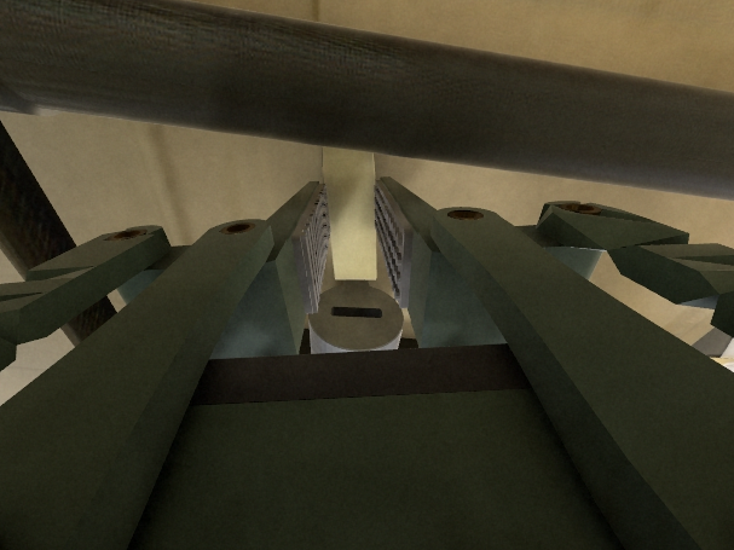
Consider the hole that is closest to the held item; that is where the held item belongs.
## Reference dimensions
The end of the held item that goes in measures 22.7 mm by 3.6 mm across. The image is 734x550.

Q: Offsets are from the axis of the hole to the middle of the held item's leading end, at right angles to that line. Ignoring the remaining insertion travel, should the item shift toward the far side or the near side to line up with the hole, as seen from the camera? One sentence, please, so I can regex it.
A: It should shift toward the near side.
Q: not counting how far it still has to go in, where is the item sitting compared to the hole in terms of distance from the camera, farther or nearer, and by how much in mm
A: farther, 17 mm
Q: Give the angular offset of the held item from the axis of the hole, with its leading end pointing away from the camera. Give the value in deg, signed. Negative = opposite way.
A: -6
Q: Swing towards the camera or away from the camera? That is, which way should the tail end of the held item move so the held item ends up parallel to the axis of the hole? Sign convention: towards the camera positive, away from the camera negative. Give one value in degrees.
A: 6
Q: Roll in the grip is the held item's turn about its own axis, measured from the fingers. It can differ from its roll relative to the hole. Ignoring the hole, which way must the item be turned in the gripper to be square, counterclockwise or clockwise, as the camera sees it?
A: It must be turned counterclockwise in the gripper.
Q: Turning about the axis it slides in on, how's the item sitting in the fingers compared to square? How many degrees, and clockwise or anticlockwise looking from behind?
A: 5 degrees clockwise
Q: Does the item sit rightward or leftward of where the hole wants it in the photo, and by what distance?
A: Leftward, 2 mm
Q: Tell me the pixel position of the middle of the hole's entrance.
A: (356, 312)
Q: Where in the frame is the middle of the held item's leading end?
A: (355, 279)
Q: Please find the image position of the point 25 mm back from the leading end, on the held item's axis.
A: (353, 234)
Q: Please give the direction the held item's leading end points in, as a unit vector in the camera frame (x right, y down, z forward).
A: [0.06, 0.85, 0.52]
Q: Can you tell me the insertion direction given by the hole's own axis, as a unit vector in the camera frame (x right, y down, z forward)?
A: [-0.05, 0.79, 0.61]
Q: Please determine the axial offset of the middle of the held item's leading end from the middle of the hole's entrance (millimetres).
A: 9
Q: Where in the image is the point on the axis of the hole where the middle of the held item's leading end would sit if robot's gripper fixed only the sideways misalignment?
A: (357, 299)
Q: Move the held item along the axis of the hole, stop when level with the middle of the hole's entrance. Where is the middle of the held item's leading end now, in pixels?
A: (354, 291)
